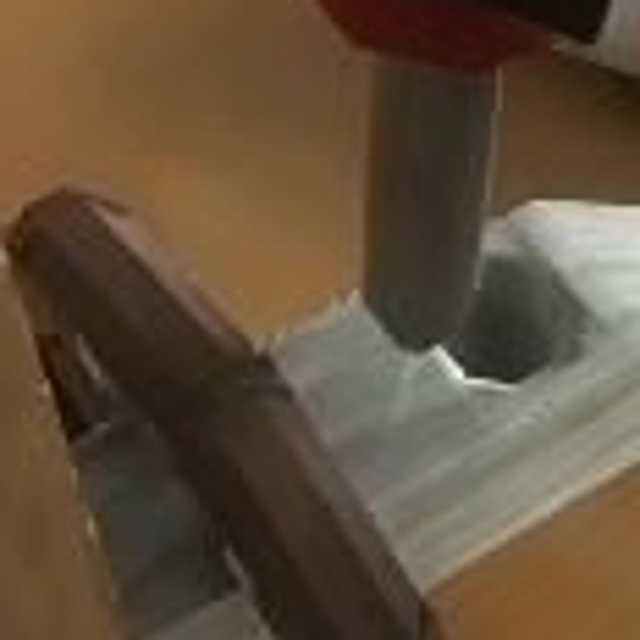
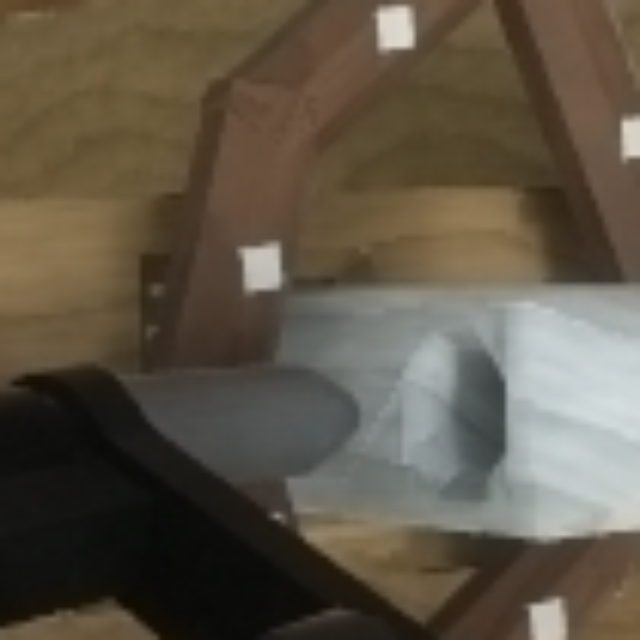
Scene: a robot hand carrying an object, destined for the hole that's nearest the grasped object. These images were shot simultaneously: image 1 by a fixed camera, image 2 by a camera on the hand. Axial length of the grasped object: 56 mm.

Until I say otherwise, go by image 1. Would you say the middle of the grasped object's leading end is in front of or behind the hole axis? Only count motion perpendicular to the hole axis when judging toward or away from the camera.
in front
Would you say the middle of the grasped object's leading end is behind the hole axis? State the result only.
no
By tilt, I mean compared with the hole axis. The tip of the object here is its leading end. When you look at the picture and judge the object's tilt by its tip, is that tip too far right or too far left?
The tip is too far left.
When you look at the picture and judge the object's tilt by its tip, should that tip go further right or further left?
The tip should go further right.
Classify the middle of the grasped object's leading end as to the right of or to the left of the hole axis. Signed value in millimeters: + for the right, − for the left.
-4.9
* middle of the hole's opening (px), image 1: [501, 320]
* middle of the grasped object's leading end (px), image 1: [416, 338]
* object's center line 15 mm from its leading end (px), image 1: [431, 154]
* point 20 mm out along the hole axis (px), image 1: [505, 87]
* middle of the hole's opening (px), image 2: [454, 412]
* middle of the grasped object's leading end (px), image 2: [349, 414]
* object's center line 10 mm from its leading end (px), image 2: [205, 427]
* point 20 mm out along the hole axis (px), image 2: [137, 437]
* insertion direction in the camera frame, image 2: [0.81, 0.04, 0.58]
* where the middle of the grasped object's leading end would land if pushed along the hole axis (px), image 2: [393, 410]
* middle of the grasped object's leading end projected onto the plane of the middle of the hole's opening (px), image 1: [417, 368]
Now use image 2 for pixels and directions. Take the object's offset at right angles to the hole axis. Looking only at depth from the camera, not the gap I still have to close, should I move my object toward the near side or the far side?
Toward the near side.
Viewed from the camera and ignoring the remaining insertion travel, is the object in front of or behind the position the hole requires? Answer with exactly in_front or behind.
behind
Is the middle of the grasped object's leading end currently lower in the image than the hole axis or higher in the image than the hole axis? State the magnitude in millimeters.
0.4 mm higher
